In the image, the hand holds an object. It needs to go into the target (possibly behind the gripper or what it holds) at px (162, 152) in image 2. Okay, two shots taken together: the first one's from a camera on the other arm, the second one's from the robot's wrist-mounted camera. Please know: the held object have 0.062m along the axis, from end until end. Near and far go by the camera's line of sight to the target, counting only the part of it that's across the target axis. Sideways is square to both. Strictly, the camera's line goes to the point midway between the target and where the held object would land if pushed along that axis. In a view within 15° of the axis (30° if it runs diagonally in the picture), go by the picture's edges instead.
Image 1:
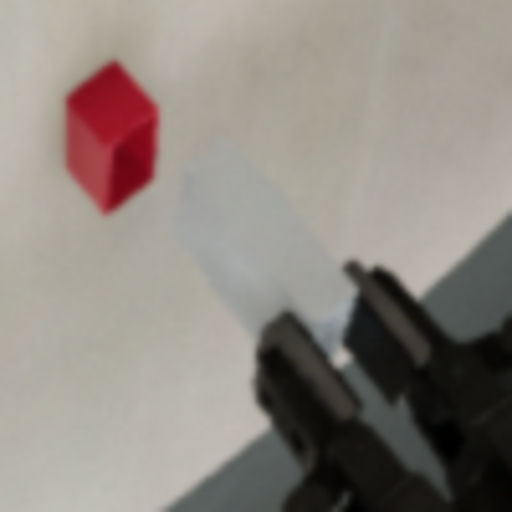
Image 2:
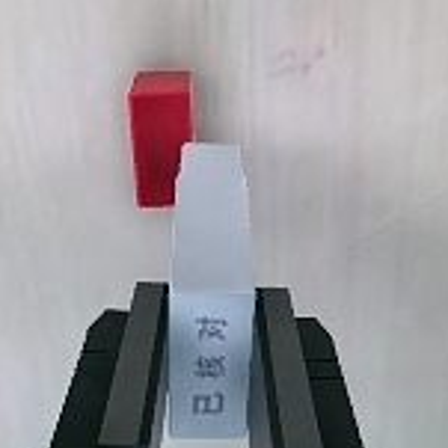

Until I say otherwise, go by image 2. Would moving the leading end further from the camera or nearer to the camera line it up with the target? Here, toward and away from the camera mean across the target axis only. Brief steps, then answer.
Image 2: leading end at [209, 201], target at [162, 152]
Image 1: leading end at [199, 186], target at [132, 163]
Let g be the gap along the axis, d the offset away from image 2's camera, and s the offset to the right in image 2
s ≈ 14.0 mm
In image 2 it looks 11.5 mm out along the axis: 0.41 g + 0.91 d - 0.09 s = 11.5
In image 1 it looks 19.0 mm out along the axis: 0.91 g + 0.37 d + 0.18 s = 19.0
Solving: g = 15.2 mm, d = 7.2 mm
=> Nearer

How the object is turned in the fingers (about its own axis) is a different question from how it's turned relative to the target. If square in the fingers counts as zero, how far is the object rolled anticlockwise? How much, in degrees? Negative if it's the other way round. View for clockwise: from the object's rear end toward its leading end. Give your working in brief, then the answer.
Across its leading end, its midline runs from [181, 201] to [236, 202]
Square in the fingers, that would run from [182, 200] to [236, 202]
So it's rolled about 2° anticlockwise
=> 2

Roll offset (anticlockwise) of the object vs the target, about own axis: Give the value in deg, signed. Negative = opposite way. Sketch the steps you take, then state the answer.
Across its leading end, its midline runs from [181, 201] to [236, 202]
Matched to the target, that would run from [182, 202] to [236, 200]
So it's rolled about 3° clockwise
=> -3
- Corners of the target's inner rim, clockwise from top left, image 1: [110, 147], [157, 110], [152, 179], [107, 214]
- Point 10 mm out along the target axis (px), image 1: [152, 187]
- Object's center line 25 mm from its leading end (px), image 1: [250, 247]
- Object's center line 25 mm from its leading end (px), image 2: [209, 252]
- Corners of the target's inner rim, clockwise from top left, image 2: [130, 95], [186, 94], [192, 204], [140, 205]
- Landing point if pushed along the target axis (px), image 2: [208, 177]
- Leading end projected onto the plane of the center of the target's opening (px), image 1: [169, 150]

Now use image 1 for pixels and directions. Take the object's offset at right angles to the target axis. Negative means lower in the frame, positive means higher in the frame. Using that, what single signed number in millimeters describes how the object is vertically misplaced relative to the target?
+9.3 mm
